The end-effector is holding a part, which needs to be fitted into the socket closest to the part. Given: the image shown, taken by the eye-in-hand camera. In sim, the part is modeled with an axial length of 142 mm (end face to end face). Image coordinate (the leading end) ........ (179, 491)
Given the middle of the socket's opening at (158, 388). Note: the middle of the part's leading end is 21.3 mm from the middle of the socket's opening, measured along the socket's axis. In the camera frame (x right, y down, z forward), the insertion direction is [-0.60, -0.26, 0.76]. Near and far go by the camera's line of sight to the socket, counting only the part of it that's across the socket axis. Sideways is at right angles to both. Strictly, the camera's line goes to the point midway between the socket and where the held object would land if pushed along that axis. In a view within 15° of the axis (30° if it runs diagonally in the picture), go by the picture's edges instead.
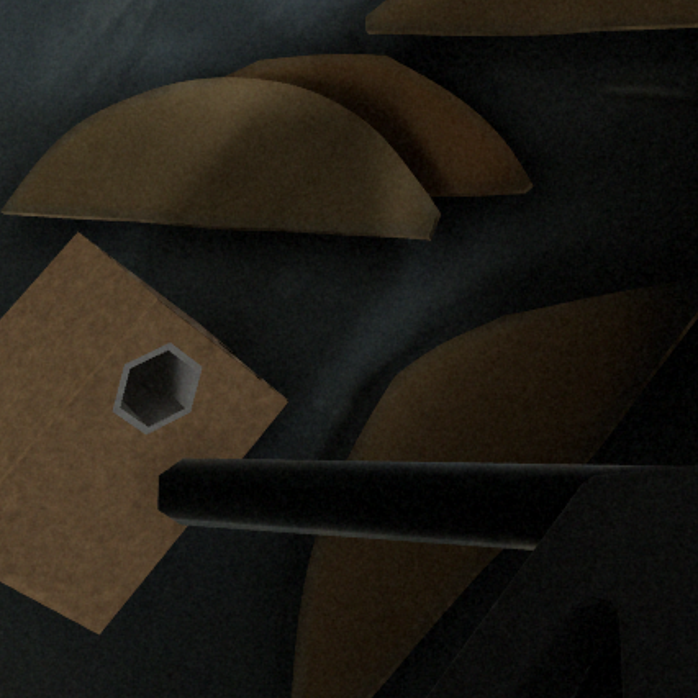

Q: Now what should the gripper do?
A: Swing the part's back end 23.4° left and 8.5° away from the camera, pivoting on its leading end. Shift the part 7.7 mm right. Then slide it straight in.
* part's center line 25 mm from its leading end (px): (296, 496)
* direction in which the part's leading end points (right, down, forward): [-0.75, 0.12, 0.65]
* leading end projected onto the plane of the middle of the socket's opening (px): (122, 429)
